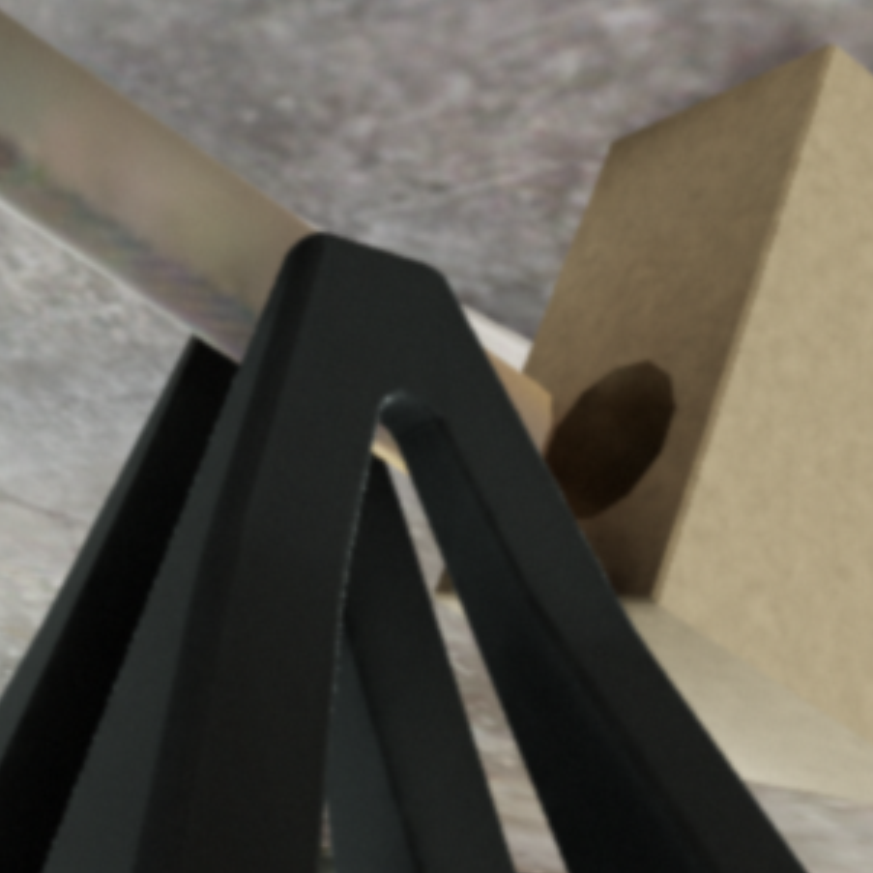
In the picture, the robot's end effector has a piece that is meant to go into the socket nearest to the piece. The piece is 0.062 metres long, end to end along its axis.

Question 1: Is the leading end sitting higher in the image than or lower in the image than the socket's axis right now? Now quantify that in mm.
5.8 mm lower
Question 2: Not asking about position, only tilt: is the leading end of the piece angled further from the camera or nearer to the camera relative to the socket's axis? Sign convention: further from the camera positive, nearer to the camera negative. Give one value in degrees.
0
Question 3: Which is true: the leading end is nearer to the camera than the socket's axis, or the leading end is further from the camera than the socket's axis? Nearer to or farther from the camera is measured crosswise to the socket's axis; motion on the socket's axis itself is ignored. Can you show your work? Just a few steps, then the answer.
Leading end at (499, 447), socket at (604, 440)
Gap along the axis ≈ 5.0 mm
Pushed straight in, it lands at (540, 474)
Its miss has a component of 33.6 px further from the camera
Scale that way ≈ 5.8 px/mm
Offset = 33.6 / 5.8 = 5.8 mm
Answer: further
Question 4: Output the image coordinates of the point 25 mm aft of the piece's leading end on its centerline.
(285, 302)
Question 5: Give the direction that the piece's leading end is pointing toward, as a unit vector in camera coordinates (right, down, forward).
[0.81, 0.55, 0.21]
